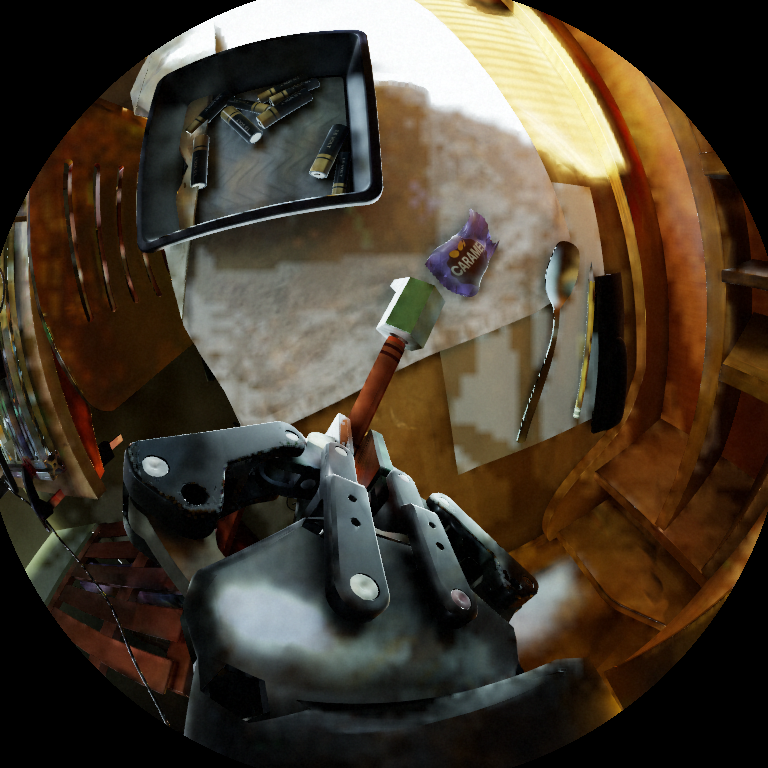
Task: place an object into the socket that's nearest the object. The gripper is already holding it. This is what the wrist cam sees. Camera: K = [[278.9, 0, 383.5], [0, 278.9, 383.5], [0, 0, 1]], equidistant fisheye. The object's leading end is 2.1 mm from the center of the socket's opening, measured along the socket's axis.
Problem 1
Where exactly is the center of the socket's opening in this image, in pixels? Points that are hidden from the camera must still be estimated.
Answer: [399, 338]
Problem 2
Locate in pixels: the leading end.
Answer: [397, 340]
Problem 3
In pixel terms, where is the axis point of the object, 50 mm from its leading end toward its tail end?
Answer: [359, 421]
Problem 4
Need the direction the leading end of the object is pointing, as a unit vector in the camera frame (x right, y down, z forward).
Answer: [0.42, -0.88, 0.22]
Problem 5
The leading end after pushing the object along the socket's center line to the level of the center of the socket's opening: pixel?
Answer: [399, 337]
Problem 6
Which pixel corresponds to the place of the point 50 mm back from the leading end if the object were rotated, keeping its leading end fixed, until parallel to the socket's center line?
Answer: [357, 420]
